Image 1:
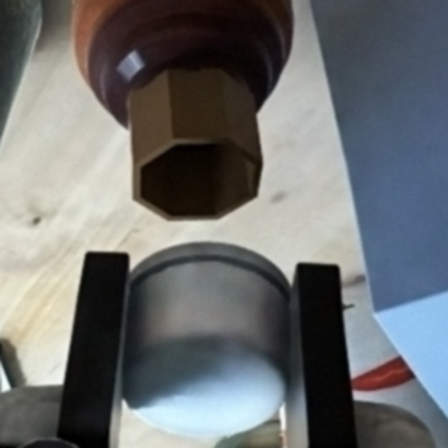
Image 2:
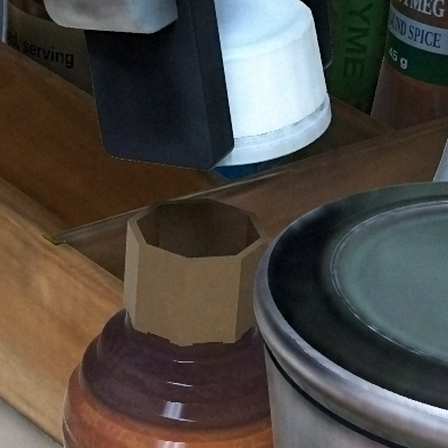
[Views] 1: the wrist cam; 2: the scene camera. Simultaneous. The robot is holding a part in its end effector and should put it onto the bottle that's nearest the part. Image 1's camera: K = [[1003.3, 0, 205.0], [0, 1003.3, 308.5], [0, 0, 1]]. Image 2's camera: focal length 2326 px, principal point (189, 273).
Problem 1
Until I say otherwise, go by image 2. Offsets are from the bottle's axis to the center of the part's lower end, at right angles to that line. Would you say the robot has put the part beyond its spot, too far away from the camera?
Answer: No
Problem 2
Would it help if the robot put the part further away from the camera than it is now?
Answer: Yes
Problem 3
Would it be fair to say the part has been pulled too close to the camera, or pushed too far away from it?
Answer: pulled
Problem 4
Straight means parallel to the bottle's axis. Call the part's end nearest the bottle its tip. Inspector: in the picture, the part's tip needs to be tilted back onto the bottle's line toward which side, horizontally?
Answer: Left
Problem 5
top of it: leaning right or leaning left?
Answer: left
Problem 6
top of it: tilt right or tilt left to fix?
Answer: right
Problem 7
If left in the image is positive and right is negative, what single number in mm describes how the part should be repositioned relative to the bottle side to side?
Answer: +6 mm
